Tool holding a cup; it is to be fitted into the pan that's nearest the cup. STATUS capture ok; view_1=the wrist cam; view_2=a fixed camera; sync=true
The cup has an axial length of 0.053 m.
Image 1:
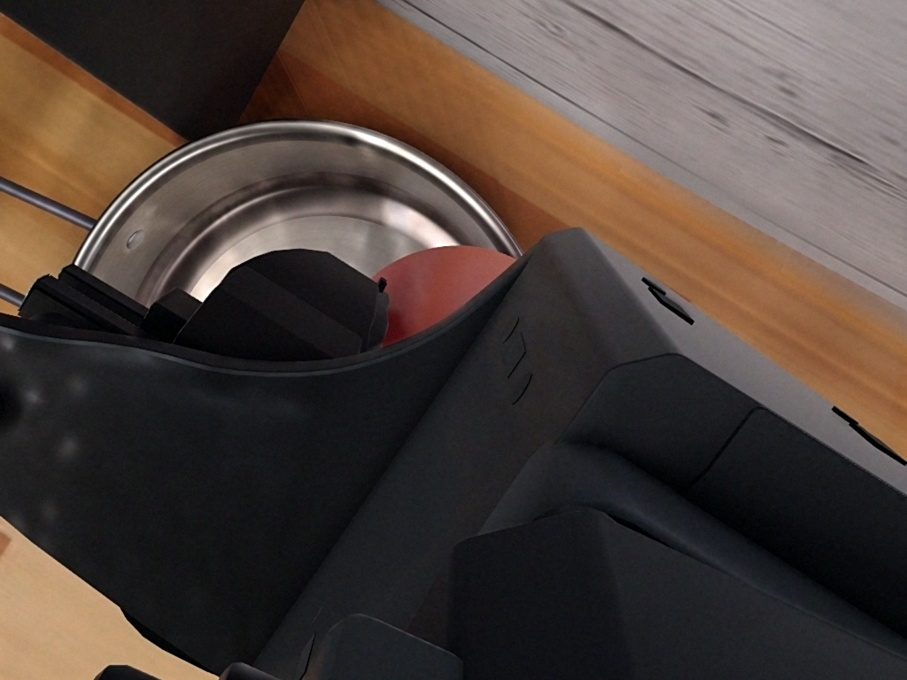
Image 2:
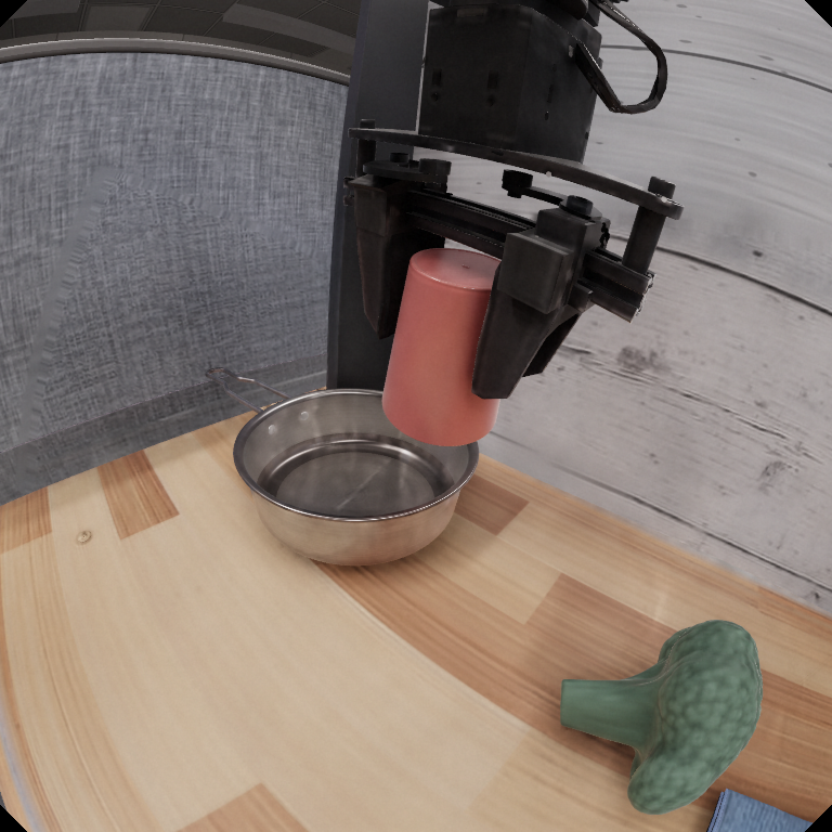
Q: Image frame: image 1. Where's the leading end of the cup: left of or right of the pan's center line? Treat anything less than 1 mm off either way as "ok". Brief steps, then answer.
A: Leading end at [457, 371], pan at [296, 375]
Gap along the axis ≈ 19.6 mm
Pushed straight in, it lands at [464, 371]
Its miss has a component of 168.0 px right
Scale that way ≈ 5.36 px/mm
Offset = 168.0 / 5.36 = 31.3 mm
So: Right
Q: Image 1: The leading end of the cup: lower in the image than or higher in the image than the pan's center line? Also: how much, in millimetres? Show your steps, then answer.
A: Leading end at [457, 371], pan at [296, 375]
Gap along the axis ≈ 19.6 mm
Pushed straight in, it lands at [464, 371]
Its miss has a component of 3.9 px up in the image
Scale that way ≈ 5.4 px/mm
Offset = 3.9 / 5.4 = 0.7 mm
So: Higher, 0.7 mm
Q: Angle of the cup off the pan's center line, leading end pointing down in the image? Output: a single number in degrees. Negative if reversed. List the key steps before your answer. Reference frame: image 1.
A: Leading end at [457, 371]
10 mm back along its center line: [457, 388]
If it were straight, that would be at [453, 371]
The difference has a component of 16.9 px down in the image
At about 6.41 px/mm, that's 16.9 / 6.41 = 2.6 mm
Its rear end leans asin(2.6 / 10) = 15° that way, so its leading end points up in the image
So: -15
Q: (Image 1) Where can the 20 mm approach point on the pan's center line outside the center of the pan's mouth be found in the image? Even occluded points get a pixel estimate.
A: [270, 376]
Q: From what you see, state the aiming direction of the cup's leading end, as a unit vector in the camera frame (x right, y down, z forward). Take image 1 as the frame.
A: [0.00, -0.23, 0.97]
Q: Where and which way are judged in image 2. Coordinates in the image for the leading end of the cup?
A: [440, 404]
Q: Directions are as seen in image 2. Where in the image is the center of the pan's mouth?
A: [355, 439]
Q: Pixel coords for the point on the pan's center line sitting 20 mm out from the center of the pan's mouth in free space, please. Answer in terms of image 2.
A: [356, 392]
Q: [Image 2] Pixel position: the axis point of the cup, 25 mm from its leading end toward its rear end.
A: [451, 346]
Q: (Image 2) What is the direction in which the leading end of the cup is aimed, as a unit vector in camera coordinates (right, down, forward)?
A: [-0.11, 0.73, 0.67]
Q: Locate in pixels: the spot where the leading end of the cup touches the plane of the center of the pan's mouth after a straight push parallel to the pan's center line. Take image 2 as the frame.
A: [434, 450]
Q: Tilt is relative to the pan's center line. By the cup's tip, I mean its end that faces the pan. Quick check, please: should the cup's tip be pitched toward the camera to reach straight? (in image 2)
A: Yes
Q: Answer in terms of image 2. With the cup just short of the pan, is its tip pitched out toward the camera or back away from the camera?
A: Back away from the camera
